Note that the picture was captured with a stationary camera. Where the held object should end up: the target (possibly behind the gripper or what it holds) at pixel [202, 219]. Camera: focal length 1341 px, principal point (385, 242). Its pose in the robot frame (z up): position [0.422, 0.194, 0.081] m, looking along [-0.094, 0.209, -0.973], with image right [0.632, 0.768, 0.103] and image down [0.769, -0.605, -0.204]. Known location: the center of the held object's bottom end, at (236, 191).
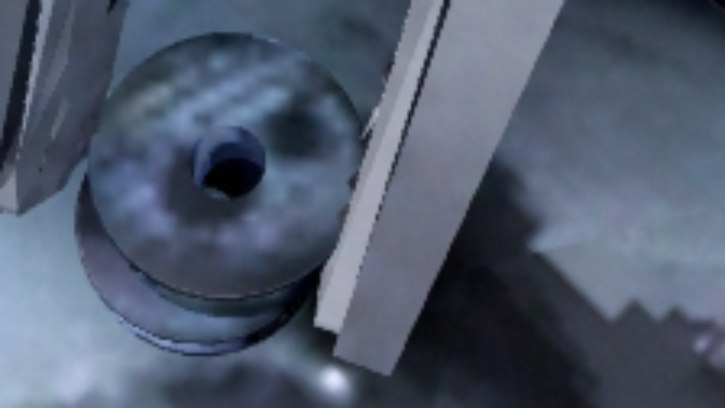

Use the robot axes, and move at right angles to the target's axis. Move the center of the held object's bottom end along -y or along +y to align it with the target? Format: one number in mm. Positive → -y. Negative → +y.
3.3

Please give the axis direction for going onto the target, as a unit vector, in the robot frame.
[0.00, 0.00, -1.00]

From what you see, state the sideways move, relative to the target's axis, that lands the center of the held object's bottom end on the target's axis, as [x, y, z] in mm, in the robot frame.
[-0.6, -3.3, 0.0]

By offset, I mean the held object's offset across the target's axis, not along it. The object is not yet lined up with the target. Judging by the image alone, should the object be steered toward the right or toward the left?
Toward the left

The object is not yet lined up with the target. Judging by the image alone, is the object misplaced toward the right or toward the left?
Toward the right

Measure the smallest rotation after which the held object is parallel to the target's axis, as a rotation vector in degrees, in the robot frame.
[-3, 3, 0]

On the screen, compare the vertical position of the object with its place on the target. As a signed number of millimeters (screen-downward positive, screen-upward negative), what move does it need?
+1.6 mm

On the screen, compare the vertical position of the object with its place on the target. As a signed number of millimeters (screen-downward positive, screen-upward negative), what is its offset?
-1.6 mm
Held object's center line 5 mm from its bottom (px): (231, 175)
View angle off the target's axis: 13°
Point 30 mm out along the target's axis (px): (189, 118)

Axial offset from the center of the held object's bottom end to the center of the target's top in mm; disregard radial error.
Unclear from nearly end-on: probably 0 to 10 mm. A look from the side would help.
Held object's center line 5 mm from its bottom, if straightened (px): (235, 176)
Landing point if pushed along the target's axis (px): (236, 202)
